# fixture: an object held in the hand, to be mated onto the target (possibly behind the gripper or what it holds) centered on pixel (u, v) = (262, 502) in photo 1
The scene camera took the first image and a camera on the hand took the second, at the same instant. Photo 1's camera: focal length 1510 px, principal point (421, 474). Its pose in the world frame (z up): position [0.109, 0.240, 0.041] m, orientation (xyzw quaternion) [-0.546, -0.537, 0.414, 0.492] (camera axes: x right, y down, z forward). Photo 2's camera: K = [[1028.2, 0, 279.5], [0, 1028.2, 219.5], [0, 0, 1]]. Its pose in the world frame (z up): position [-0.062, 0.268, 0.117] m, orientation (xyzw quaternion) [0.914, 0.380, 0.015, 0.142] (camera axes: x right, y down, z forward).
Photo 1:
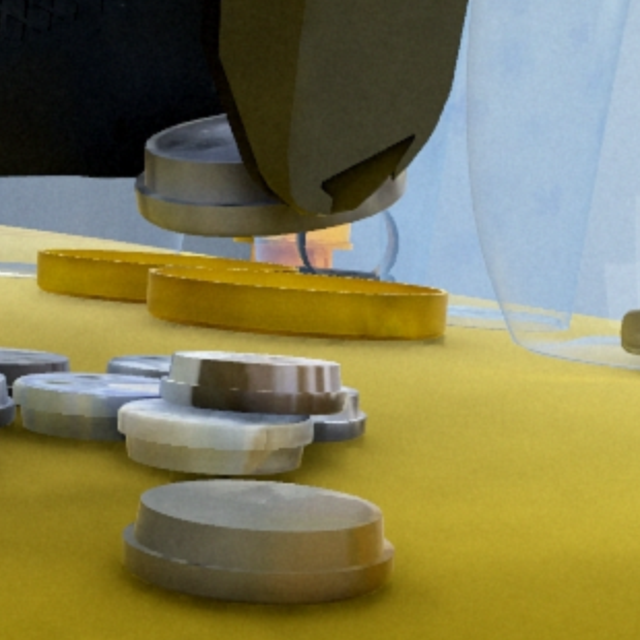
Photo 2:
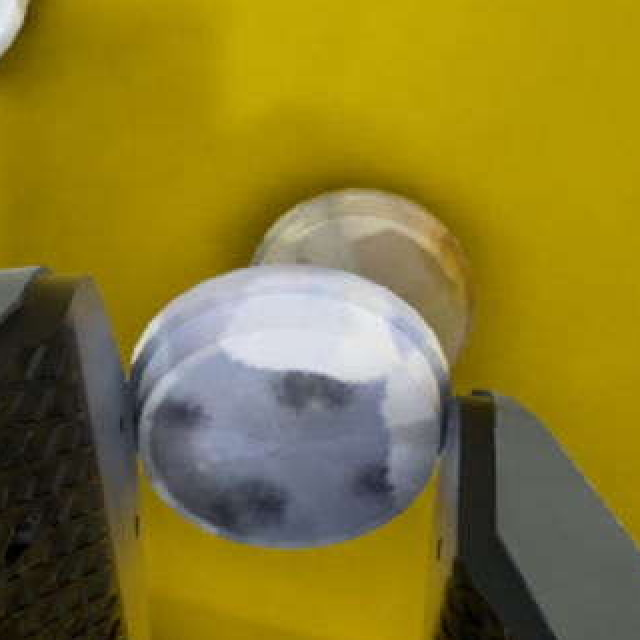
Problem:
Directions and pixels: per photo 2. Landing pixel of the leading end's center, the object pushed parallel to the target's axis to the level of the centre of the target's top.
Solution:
(307, 277)
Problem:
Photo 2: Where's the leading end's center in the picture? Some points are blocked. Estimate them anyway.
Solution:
(288, 390)
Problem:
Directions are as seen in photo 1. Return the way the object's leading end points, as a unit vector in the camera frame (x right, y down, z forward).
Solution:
[0.06, 0.90, 0.42]
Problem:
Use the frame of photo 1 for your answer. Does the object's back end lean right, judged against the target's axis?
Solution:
No
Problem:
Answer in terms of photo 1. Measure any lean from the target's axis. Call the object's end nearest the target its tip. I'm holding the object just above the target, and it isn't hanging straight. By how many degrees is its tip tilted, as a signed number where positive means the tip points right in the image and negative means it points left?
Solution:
9°
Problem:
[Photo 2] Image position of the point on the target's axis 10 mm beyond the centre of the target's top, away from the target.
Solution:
(357, 354)
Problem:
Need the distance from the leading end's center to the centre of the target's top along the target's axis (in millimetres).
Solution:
28.4
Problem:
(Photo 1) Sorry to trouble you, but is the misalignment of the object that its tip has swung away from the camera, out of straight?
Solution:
Yes
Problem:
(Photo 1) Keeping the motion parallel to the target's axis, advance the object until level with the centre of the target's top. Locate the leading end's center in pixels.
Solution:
(256, 488)
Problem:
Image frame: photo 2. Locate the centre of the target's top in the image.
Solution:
(358, 317)
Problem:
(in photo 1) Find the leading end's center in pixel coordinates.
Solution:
(274, 200)
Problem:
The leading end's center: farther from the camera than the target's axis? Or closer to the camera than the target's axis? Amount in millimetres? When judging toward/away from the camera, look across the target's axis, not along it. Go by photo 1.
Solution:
7.1 mm farther
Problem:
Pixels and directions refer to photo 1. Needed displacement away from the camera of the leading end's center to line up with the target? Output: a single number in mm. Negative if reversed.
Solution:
-7.1
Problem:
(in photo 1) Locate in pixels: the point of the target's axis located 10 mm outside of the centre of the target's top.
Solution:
(268, 398)
